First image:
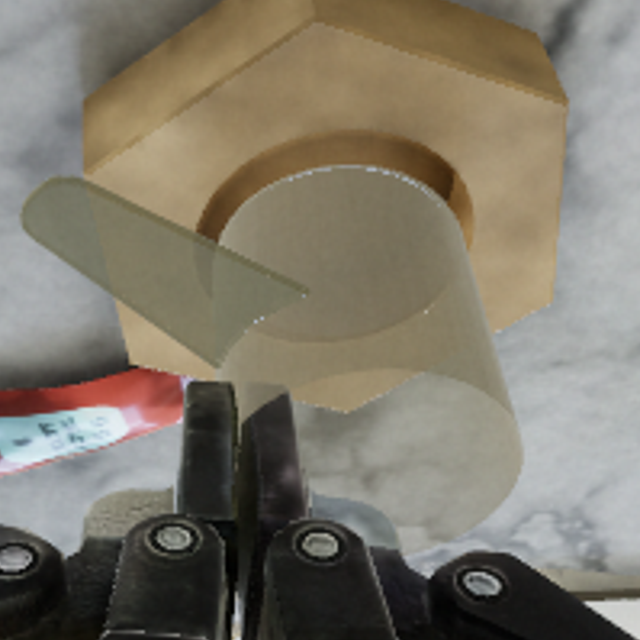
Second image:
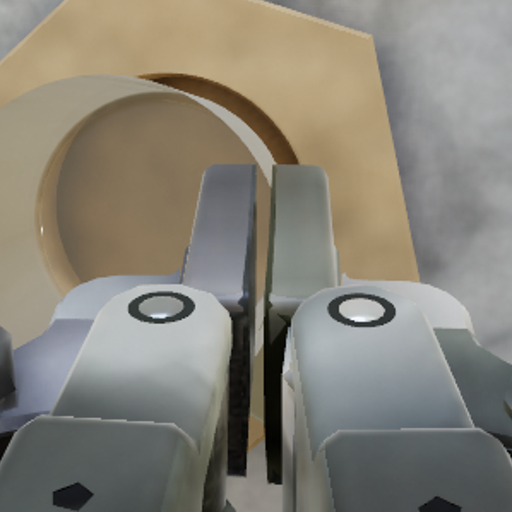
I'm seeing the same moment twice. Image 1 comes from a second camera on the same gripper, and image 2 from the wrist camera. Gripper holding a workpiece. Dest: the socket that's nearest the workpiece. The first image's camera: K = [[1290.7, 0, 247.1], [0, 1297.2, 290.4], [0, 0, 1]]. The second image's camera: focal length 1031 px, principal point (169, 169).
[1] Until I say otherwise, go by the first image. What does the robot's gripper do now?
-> Swing the workpiece's rear end 3° right, pivoting on its leading end. Then push it straight in.
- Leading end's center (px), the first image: (337, 257)
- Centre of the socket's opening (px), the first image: (334, 244)
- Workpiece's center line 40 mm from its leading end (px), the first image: (363, 434)
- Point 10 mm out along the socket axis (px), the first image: (343, 282)
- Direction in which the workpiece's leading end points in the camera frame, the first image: [-0.05, -0.69, 0.72]
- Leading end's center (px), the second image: (161, 218)
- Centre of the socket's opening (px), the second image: (165, 216)
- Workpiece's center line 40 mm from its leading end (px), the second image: (114, 247)
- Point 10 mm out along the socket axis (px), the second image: (153, 222)
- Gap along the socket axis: 3 mm
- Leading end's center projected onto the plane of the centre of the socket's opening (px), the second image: (165, 216)
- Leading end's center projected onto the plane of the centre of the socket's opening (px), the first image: (334, 244)
